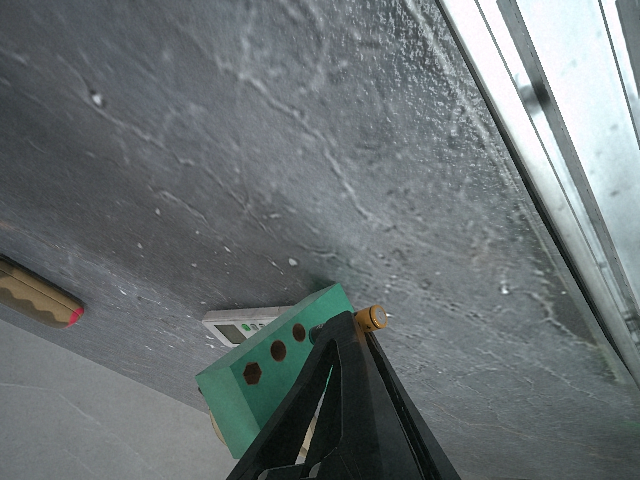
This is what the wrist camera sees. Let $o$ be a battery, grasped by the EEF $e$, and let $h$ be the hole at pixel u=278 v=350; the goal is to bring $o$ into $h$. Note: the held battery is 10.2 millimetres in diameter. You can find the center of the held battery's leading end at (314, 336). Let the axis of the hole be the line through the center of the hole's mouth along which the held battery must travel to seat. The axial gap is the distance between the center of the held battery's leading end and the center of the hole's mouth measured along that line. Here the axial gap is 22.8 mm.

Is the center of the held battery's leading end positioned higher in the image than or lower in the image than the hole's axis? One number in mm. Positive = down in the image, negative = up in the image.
-1.6

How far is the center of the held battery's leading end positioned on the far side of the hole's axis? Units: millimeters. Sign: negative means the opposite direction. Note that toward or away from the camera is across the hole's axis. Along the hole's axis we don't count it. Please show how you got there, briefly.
Leading end at (314, 336), hole at (278, 350)
Gap along the axis ≈ 22.8 mm
Pushed straight in, it lands at (286, 345)
Its miss has a component of 9.4 px away from the camera
Scale that way ≈ 1.36 px/mm
Offset = 9.4 / 1.36 = 6.9 mm
Final answer: 6.9

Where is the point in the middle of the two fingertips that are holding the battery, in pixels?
(347, 327)

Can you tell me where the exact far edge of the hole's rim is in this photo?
(285, 348)

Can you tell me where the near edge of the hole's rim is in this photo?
(271, 352)

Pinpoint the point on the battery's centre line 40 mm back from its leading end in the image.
(374, 317)

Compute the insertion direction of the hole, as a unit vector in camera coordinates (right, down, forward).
[-0.72, 0.42, 0.55]

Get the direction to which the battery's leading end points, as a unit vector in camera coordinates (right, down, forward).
[-0.67, 0.43, 0.61]

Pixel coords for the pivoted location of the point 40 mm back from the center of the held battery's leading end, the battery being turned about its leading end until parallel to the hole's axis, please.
(378, 317)

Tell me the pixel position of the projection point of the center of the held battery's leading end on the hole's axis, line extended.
(306, 342)

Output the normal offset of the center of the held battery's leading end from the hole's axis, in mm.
7.1 mm
